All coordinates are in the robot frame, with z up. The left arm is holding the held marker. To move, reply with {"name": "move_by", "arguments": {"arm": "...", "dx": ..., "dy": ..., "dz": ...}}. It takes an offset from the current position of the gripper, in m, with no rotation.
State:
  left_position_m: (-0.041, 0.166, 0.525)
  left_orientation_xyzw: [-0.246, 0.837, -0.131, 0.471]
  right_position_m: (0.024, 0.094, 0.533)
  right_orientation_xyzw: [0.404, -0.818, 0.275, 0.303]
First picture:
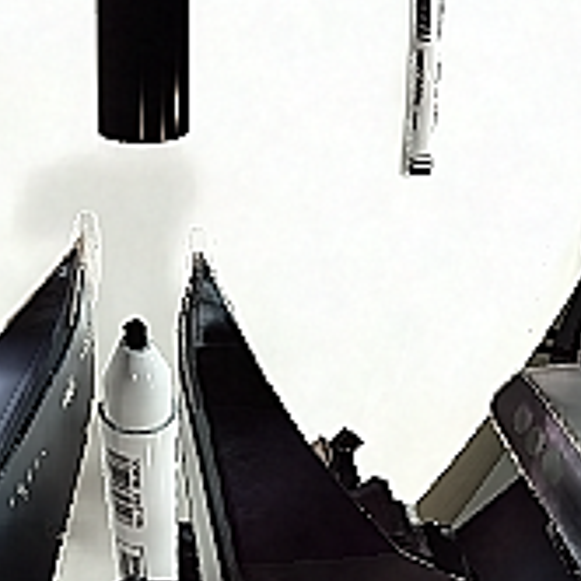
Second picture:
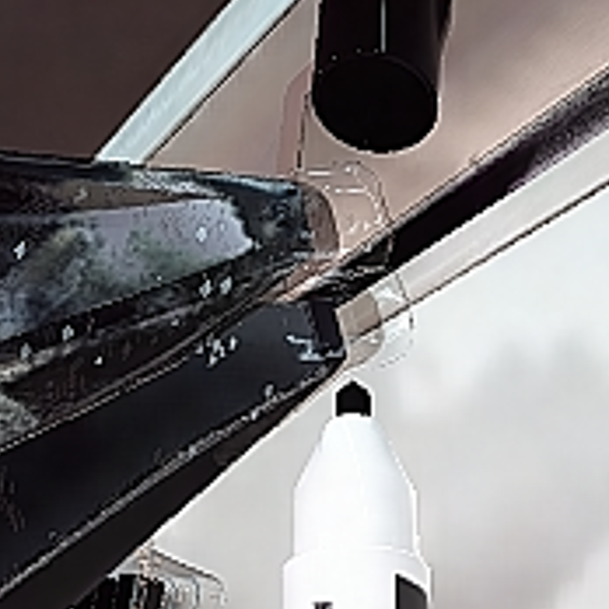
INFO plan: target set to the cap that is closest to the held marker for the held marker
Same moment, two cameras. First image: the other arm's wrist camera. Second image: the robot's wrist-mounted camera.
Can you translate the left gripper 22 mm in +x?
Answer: {"name": "move_by", "arguments": {"arm": "left", "dx": 0.022, "dy": 0.000, "dz": 0.000}}
